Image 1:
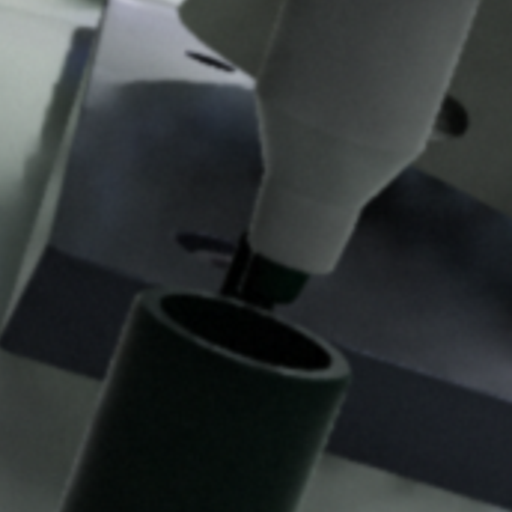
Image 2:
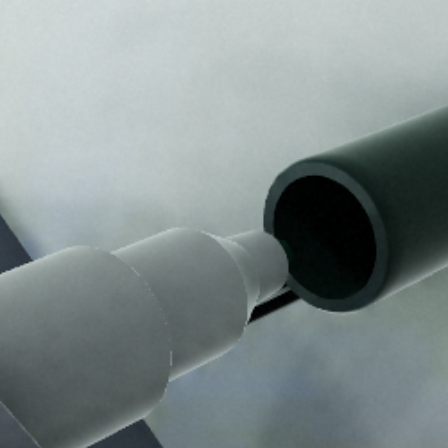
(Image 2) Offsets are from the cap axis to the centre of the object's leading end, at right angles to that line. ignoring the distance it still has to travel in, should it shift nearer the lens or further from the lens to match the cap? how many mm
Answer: nearer the lens, 4.1 mm
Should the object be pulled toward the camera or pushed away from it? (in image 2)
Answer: pulled
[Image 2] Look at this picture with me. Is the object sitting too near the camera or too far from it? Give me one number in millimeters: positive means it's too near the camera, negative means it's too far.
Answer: -4.1 mm
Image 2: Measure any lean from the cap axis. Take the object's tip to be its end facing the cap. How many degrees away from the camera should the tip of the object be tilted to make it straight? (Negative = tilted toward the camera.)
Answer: -5°
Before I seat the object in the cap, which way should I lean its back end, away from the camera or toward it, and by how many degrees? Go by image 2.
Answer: Away from the camera, by 5 degrees.
